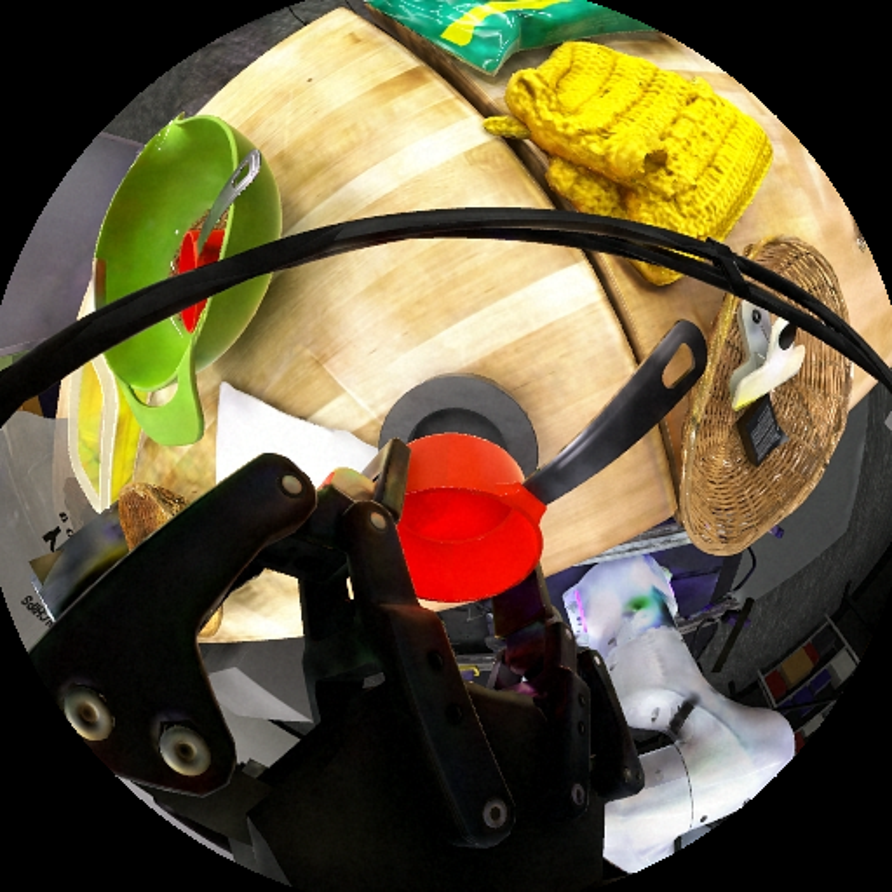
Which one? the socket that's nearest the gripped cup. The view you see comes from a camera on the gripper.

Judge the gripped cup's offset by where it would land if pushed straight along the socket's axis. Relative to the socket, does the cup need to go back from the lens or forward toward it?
Back from the lens, 13.6 mm.

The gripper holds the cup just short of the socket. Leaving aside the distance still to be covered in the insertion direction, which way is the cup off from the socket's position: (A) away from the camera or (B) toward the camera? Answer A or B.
B
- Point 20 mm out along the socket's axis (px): (451, 472)
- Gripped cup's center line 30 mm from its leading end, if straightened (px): (438, 539)
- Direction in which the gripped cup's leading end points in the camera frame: [0.02, -0.54, 0.84]
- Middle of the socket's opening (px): (456, 459)
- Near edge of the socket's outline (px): (470, 410)
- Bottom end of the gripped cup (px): (451, 495)

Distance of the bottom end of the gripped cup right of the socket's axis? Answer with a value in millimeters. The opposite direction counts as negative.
+2.9
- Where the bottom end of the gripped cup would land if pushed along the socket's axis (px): (466, 440)

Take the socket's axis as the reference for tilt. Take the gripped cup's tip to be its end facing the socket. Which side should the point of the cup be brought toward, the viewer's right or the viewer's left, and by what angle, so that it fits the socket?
The viewer's right, 10.1°

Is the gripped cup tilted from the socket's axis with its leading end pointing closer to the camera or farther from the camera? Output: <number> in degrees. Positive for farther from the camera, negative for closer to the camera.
-10.7
